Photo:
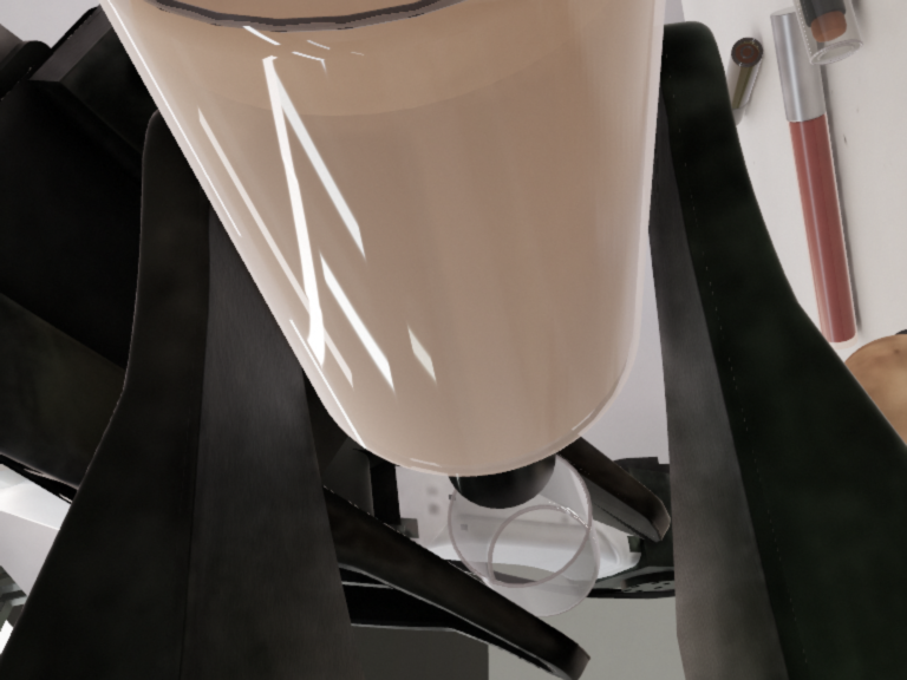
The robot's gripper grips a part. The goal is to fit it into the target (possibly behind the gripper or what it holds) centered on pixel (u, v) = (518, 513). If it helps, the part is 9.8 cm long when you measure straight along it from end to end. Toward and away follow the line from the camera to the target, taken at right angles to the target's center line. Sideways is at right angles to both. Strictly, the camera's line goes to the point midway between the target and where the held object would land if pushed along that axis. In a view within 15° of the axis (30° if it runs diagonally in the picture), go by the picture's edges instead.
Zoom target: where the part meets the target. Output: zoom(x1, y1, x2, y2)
zoom(270, 240, 700, 670)
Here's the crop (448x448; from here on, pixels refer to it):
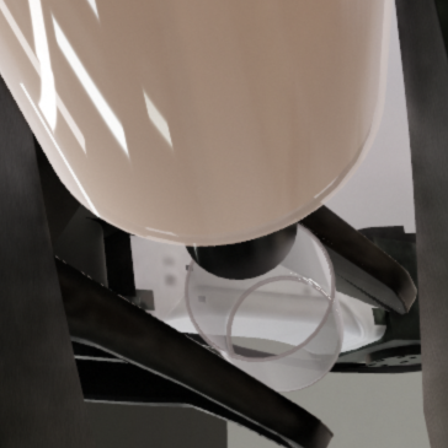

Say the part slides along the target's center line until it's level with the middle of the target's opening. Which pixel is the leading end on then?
(253, 255)

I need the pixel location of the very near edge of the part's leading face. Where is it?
(265, 277)

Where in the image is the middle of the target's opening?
(258, 285)

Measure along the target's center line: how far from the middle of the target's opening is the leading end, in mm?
11 mm

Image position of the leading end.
(240, 229)

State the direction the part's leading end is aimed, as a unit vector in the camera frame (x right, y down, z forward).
[0.13, 0.50, 0.86]

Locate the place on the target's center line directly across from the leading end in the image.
(244, 259)

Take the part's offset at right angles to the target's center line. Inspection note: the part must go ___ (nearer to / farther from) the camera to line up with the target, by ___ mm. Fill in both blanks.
Nearer to, 4 mm

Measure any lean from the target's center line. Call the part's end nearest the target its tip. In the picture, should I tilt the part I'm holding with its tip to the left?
No

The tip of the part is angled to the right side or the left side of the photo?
It is angled to the left side.
